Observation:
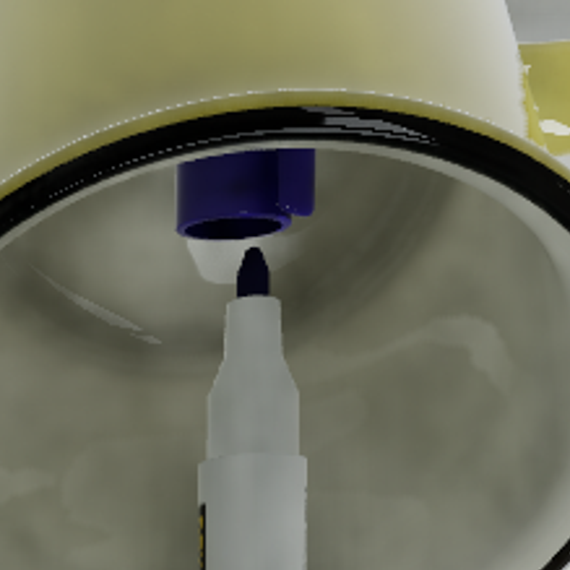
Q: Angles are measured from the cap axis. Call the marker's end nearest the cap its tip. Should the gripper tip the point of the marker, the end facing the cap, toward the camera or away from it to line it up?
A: Toward the camera

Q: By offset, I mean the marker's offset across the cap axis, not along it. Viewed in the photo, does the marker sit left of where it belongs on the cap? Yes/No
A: No

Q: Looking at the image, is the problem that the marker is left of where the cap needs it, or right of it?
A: It's right of it.
